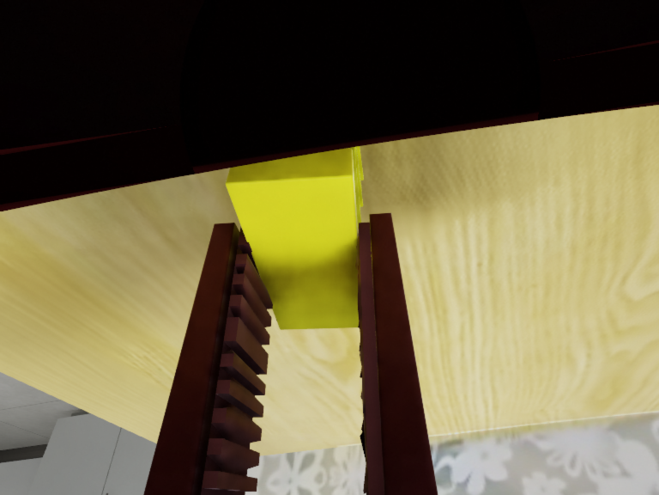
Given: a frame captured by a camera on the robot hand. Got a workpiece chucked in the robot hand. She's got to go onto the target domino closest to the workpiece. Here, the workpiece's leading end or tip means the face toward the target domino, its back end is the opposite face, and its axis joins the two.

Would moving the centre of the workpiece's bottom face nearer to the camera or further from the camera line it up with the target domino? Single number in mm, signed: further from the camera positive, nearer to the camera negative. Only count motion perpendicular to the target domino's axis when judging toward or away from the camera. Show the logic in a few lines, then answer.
Leading end at [310, 242], target domino at [317, 172]
Gap along the axis ≈ 26.0 mm
Pushed straight on, it lands at [310, 164]
Its miss has a component of 8.6 px nearer to the camera
Scale that way ≈ 3.19 px/mm
Offset = 8.6 / 3.19 = 2.7 mm
Answer: 2.7
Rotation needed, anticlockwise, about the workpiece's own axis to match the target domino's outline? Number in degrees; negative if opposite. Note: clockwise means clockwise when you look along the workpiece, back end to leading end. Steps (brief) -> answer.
Across its leading end, its midline runs from [262, 244] to [358, 239]
Matched to the target domino, that would run from [263, 245] to [358, 239]
So it's rolled about 1° clockwise
Answer: 1
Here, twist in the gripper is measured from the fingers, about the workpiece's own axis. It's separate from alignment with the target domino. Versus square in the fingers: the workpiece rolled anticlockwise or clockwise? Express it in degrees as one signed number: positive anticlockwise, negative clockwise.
-1
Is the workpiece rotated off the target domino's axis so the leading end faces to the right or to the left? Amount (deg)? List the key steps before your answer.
Leading end at [310, 242]
10 mm back along its center line: [307, 281]
If it were straight, that would be at [310, 281]
The difference has a component of 3.0 px to the left
At about 5.23 px/mm, that's 3.0 / 5.23 = 0.6 mm
Its back end leans asin(0.6 / 10) = 3° that way, so its leading end points to the right
Answer: Right, 3 degrees
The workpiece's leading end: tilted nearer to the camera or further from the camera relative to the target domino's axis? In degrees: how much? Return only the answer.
0 degrees
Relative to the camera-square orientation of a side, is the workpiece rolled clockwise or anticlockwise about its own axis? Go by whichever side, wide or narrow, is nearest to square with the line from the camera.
Anticlockwise
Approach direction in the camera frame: [-0.03, -0.76, 0.65]
